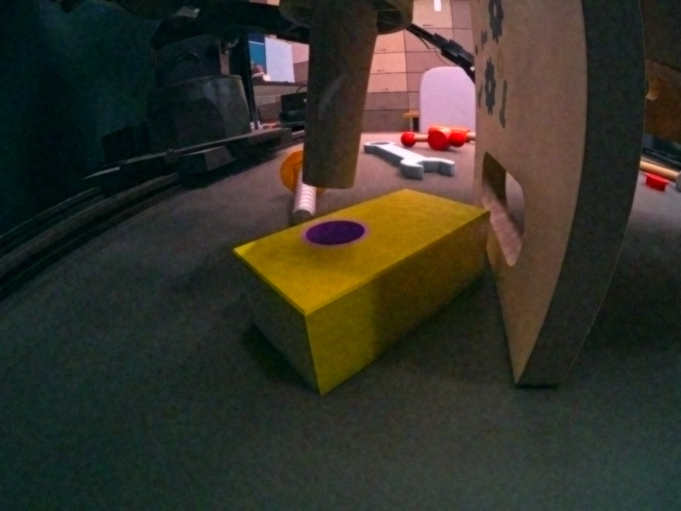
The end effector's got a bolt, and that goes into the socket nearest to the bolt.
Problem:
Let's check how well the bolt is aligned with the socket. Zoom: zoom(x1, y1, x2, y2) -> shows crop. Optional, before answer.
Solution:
zoom(190, 0, 480, 290)
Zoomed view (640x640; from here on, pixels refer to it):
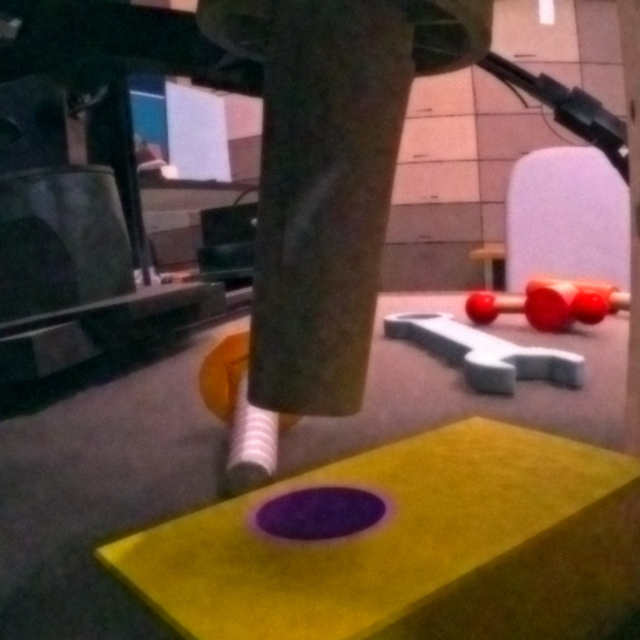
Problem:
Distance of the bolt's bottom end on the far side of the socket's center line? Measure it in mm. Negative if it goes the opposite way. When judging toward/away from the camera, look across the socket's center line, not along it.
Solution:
3.5
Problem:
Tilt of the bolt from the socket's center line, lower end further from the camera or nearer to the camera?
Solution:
nearer
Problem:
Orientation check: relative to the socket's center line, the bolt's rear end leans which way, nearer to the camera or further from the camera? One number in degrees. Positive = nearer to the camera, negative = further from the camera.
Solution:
-5
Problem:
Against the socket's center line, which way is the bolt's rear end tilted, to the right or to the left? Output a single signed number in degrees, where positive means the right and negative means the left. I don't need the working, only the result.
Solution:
10
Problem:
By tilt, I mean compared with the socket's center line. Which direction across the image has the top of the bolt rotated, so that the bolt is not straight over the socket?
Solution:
Right
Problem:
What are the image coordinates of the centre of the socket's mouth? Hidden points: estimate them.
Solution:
(320, 511)
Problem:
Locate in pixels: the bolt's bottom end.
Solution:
(304, 406)
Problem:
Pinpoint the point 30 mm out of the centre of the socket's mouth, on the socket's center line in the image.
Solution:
(297, 257)
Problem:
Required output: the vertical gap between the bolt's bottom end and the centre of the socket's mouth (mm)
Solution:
12.3
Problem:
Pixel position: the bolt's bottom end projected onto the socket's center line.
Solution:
(311, 413)
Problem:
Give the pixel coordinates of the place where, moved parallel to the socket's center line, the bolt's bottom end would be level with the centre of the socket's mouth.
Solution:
(313, 501)
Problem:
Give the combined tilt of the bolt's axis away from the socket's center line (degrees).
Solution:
11
